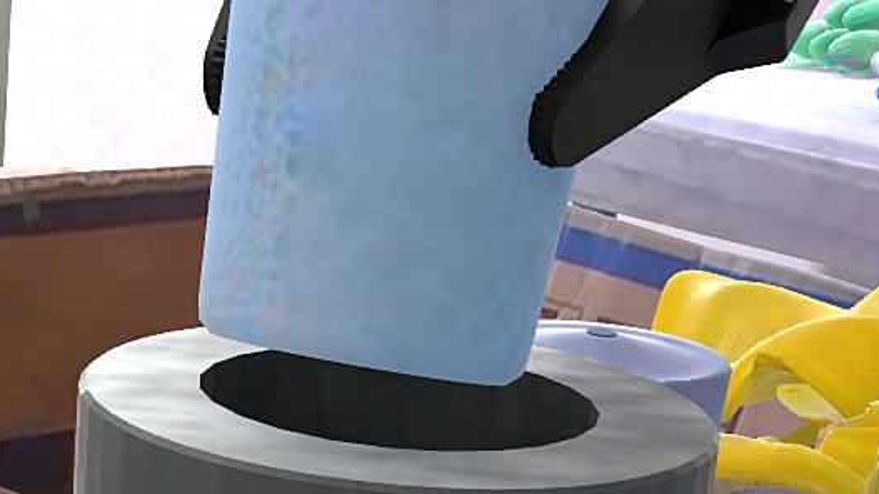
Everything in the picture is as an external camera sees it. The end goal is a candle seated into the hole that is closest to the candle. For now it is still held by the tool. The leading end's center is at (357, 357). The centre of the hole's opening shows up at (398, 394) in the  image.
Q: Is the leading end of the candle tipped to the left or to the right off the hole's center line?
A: Left
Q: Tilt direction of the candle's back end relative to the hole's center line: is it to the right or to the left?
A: Right
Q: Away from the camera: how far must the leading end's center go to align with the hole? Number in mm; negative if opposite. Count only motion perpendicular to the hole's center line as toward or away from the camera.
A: 2.8
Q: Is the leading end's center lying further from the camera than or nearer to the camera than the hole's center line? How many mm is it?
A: Nearer, 2.8 mm
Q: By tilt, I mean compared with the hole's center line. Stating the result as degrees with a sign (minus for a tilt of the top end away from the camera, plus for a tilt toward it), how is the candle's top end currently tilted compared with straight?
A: -10.7°
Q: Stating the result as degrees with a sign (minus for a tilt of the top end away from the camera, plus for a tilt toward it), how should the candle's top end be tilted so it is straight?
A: +10.7°
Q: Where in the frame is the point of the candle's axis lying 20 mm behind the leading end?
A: (393, 160)
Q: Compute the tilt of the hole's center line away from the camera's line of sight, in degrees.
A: 75.7°
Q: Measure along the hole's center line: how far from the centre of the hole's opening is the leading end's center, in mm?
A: 4.1 mm
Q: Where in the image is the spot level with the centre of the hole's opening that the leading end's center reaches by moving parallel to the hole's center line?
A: (354, 397)
